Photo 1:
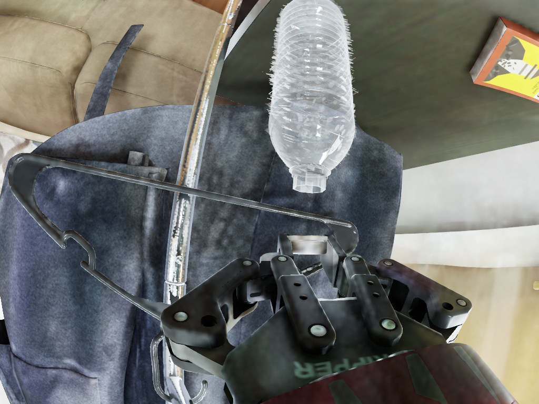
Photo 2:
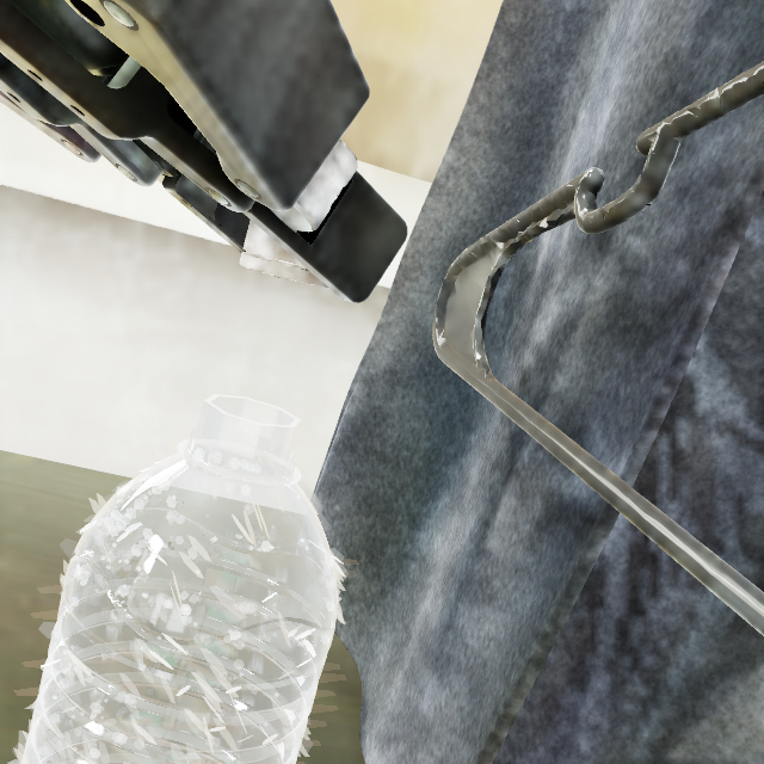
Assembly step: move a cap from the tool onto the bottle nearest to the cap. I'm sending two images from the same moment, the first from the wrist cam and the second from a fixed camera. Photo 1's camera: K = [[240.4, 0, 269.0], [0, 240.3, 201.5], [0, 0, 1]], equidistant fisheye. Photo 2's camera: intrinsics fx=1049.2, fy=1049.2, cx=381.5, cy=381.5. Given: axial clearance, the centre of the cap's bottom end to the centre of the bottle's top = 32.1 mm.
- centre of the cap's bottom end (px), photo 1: [306, 236]
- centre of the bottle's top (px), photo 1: [309, 189]
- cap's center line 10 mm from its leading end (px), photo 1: [306, 251]
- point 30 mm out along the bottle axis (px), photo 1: [306, 232]
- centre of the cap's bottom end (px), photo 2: [300, 278]
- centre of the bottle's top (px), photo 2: [253, 410]
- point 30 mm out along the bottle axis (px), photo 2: [286, 285]
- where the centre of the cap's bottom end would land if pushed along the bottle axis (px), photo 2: [265, 409]
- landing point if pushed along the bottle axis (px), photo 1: [309, 190]
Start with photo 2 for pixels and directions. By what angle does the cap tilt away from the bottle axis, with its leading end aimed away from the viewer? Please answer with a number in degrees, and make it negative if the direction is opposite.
-3
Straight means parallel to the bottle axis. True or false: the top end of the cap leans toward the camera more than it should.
False
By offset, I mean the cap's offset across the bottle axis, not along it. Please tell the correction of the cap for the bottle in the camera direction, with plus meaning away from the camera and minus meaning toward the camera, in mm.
-3.7 mm
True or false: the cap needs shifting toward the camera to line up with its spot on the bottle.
True
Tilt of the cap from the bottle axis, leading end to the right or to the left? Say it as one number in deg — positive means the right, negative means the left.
2
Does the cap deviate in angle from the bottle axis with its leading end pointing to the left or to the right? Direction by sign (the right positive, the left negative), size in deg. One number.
2
